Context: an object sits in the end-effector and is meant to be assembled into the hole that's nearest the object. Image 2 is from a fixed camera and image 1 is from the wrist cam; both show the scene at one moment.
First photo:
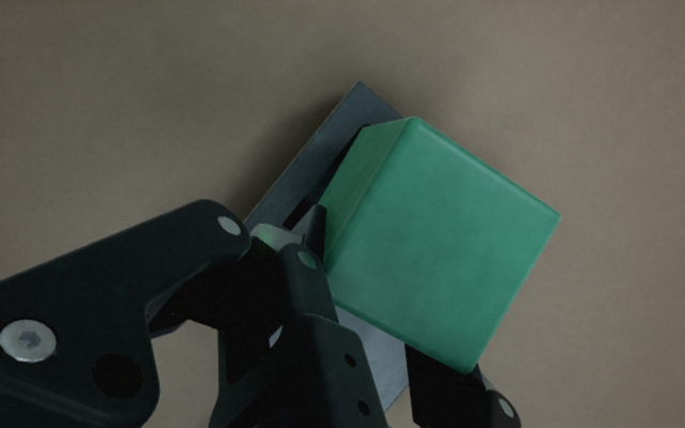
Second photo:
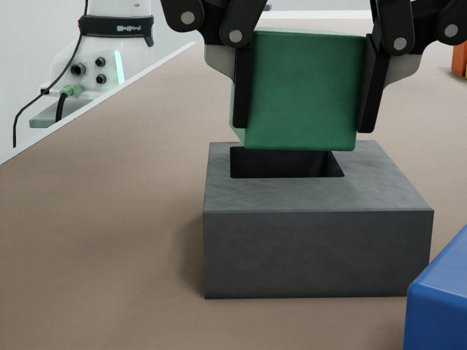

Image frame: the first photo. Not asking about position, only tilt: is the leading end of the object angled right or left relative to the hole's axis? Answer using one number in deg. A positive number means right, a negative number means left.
-5

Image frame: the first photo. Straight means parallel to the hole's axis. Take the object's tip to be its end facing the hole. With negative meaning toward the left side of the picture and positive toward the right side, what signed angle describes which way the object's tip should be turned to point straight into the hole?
+5°

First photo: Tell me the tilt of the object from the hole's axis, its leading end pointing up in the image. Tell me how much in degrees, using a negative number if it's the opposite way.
0

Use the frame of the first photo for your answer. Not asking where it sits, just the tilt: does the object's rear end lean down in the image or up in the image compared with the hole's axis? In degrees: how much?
0°

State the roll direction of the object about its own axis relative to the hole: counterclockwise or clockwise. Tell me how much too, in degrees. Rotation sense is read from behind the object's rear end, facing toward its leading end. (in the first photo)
Counterclockwise, 8°

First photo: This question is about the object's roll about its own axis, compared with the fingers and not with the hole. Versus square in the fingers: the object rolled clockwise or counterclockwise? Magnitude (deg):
Counterclockwise, 7°
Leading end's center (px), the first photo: (385, 225)
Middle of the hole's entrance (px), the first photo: (374, 218)
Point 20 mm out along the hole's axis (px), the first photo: (385, 226)
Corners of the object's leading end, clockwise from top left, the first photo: (362, 125), (476, 199), (406, 318), (287, 252)
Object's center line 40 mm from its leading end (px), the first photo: (429, 245)
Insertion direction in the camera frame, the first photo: [-0.12, -0.12, 0.99]
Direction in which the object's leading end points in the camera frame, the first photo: [-0.21, -0.11, 0.97]
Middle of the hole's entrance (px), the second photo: (283, 160)
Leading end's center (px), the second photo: (287, 138)
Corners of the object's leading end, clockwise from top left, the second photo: (228, 127), (323, 129), (355, 152), (244, 149)
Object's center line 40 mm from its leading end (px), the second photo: (294, 52)
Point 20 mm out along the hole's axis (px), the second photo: (283, 119)
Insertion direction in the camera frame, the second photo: [0.01, 0.95, 0.32]
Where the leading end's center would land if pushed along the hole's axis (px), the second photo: (287, 160)
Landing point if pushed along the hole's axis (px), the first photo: (379, 221)

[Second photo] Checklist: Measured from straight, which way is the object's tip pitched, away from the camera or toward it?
The tip is pitched 4° toward the camera.

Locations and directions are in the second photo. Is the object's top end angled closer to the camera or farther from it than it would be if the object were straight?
It's angled farther from the camera.

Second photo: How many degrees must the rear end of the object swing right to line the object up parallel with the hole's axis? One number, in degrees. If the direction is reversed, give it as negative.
-4

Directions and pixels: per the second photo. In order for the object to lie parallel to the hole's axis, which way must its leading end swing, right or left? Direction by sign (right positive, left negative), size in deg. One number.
4
